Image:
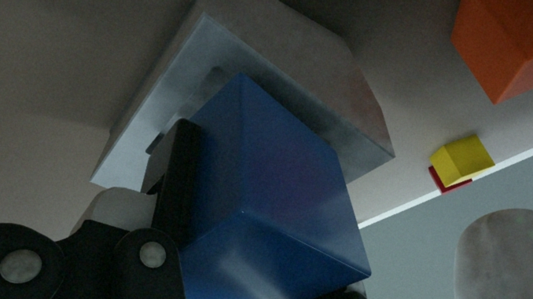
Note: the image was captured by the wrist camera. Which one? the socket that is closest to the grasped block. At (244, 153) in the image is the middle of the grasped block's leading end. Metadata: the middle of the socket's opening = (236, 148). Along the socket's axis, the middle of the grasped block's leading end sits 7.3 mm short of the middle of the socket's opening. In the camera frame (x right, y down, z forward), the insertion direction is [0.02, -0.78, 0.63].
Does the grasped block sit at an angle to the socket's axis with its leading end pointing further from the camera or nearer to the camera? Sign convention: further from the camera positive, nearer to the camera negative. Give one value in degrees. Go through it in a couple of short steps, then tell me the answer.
If it were straight, the grasped block would be seen about 48° from end-on
It's seen about 45° from end-on
Its back end leans 48 - 45 = 3° nearer to the camera, so its leading end points further from the camera
Final answer: 3
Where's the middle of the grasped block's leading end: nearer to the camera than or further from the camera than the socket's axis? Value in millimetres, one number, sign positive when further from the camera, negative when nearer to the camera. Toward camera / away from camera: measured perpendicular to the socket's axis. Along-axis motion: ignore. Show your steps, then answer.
Leading end at (244, 153), socket at (236, 148)
Gap along the axis ≈ 7.3 mm
Pushed straight in, it lands at (245, 139)
Its miss has a component of 10.1 px nearer to the camera
Scale that way ≈ 1.77 px/mm
Offset = 10.1 / 1.77 = 5.7 mm
Final answer: -5.7
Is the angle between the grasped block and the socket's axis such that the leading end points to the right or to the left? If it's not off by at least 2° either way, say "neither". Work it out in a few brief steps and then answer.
Leading end at (244, 153)
30 mm back along its center line: (246, 223)
If it were straight, that would be at (237, 225)
The difference has a component of 8.2 px to the right
At about 3.27 px/mm, that's 8.2 / 3.27 = 2.5 mm
Its back end leans asin(2.5 / 30) = 5° that way, so its leading end points to the left
Final answer: left
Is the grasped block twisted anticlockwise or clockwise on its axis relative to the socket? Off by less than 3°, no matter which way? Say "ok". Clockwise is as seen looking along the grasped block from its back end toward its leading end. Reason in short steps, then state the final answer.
Across its leading end, its midline runs from (188, 117) to (287, 181)
Matched to the socket, that would run from (184, 122) to (292, 178)
So it's rolled about 7° clockwise
Final answer: clockwise
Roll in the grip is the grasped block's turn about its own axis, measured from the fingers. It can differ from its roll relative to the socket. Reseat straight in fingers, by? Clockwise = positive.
-7°
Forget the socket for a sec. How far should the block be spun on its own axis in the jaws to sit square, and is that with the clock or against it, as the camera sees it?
7 degrees against the clock
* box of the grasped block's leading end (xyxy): [147, 68, 337, 207]
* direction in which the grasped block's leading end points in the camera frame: [-0.07, -0.74, 0.66]
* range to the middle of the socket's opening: 12.8 cm
